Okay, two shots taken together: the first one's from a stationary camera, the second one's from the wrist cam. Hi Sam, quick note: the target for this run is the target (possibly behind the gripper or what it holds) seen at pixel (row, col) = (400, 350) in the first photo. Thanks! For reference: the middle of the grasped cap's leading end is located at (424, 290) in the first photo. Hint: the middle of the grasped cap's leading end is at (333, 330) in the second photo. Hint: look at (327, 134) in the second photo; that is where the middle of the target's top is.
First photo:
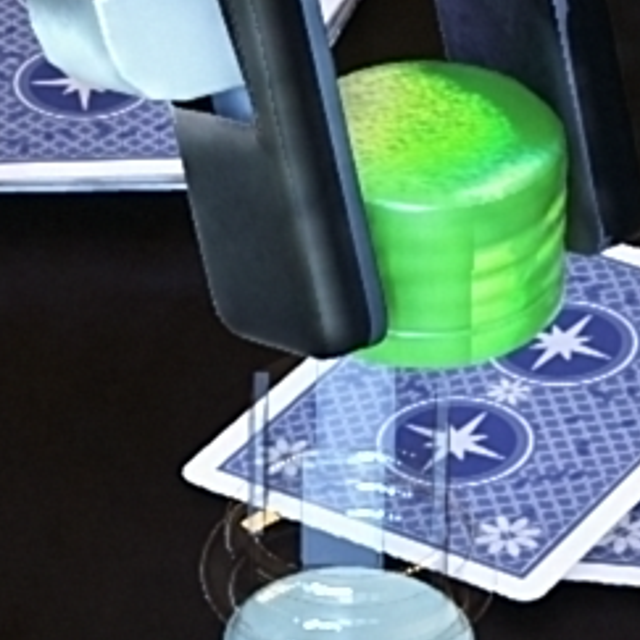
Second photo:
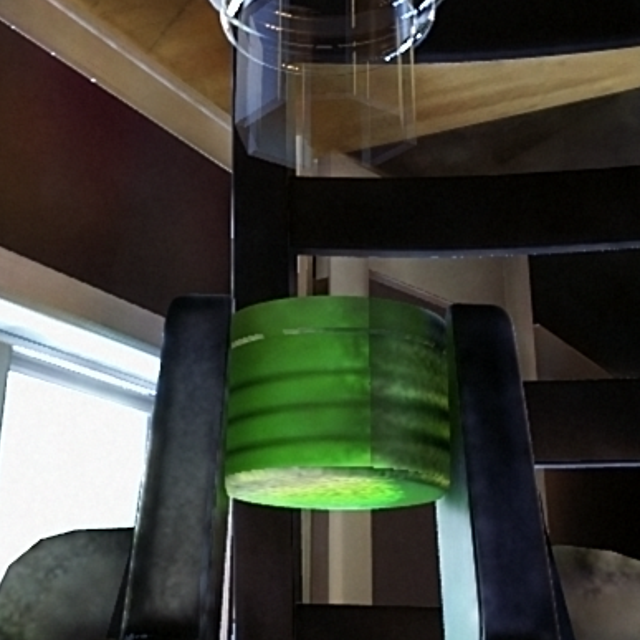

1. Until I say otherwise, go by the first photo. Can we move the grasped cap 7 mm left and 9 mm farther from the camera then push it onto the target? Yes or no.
Yes. It's already straight, so go ahead.
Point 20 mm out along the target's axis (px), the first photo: (351, 227)
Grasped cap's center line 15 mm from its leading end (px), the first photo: (426, 152)
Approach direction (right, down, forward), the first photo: [0.01, 0.75, 0.66]
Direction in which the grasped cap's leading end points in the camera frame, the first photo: [0.02, 0.76, 0.65]
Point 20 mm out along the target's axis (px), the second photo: (327, 310)
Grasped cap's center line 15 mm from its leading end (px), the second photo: (334, 468)
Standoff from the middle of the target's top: 19 mm
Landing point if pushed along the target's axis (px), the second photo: (333, 175)
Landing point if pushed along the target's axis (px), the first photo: (421, 455)
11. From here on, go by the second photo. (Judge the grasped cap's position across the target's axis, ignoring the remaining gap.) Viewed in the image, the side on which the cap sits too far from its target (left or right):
Right
